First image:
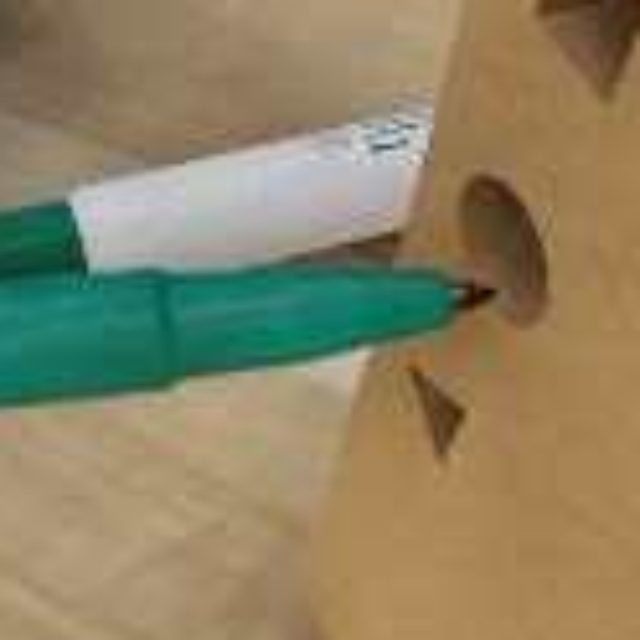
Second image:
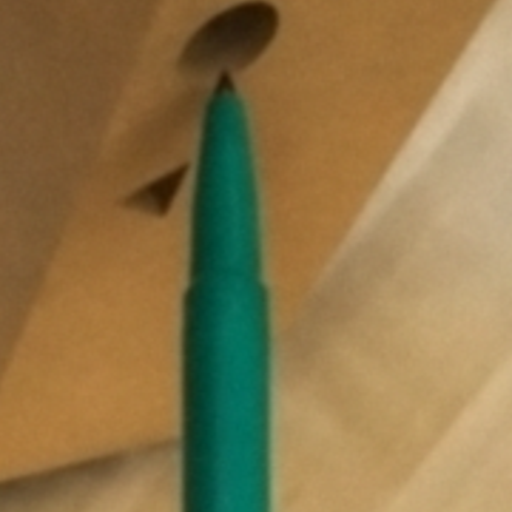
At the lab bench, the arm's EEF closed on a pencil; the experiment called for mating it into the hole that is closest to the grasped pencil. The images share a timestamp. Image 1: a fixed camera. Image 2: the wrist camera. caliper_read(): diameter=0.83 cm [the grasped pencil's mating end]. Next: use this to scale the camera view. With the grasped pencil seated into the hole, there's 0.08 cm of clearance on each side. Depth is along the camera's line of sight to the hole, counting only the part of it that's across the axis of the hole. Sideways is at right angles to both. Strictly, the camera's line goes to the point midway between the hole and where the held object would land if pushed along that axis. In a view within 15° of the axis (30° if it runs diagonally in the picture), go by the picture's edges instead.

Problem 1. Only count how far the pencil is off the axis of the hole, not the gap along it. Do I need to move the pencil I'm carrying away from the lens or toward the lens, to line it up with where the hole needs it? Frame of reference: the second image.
I need to move it toward the lens.
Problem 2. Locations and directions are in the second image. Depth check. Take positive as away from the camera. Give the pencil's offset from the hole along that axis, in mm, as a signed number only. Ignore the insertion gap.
+3.1
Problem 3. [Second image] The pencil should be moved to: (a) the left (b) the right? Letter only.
b
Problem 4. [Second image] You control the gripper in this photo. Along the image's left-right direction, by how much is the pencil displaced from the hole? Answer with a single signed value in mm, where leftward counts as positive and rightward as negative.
+1.1 mm
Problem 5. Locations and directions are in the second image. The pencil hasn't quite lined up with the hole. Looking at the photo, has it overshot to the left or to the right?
It has overshot to the left.
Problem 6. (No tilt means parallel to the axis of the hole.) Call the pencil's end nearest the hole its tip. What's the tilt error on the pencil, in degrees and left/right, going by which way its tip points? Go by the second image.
21° right
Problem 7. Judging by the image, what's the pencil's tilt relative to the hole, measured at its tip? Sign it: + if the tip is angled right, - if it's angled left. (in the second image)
21°
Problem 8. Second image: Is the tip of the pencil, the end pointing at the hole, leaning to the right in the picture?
Yes
